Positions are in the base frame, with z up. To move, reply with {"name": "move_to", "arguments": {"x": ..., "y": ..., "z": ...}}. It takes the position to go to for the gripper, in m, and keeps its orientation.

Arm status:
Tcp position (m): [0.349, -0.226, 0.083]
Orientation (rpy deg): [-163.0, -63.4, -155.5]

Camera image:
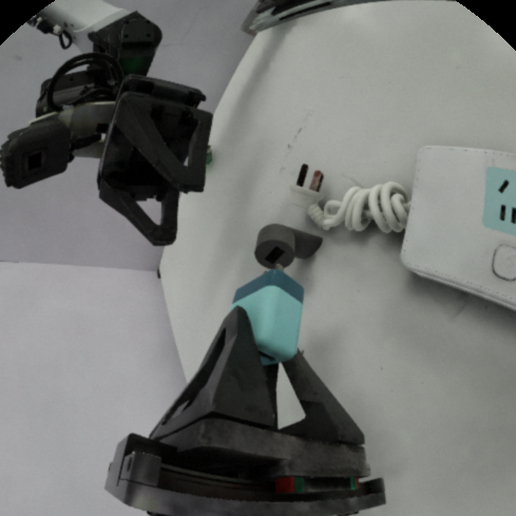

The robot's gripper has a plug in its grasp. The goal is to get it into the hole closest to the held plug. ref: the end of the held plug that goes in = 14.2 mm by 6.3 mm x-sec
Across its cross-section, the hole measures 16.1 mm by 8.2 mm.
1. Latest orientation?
[-163.0, -63.4, -155.5]
